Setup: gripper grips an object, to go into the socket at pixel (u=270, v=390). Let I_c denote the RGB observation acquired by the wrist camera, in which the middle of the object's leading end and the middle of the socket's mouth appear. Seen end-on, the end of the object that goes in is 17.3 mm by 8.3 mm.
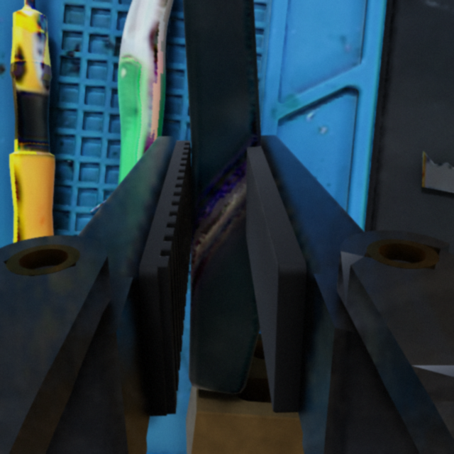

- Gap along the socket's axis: 2.6 mm
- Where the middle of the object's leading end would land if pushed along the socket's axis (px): x=222, y=395
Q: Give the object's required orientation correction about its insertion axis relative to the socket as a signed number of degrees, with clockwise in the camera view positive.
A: -3.1°
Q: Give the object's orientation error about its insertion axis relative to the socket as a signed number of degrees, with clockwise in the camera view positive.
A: 3.1°
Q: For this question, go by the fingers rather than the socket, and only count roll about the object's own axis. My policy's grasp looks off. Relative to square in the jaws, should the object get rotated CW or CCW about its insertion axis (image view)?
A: CCW
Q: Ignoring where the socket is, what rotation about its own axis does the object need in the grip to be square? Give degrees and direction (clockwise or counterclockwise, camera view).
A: 2.4° counterclockwise
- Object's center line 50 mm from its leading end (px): x=219, y=204
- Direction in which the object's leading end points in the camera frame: [0.01, 0.94, 0.35]
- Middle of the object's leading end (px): x=223, y=387
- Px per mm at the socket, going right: 3.7
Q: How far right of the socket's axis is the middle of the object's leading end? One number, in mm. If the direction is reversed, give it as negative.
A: -12.4
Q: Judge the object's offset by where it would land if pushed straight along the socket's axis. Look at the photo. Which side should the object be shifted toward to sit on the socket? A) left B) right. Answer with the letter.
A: B
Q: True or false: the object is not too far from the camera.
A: True
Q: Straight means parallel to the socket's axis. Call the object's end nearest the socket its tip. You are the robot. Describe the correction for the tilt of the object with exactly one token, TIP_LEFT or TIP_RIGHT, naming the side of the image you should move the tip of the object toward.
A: TIP_LEFT
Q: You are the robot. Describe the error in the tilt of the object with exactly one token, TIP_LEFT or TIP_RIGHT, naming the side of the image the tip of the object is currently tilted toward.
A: TIP_RIGHT
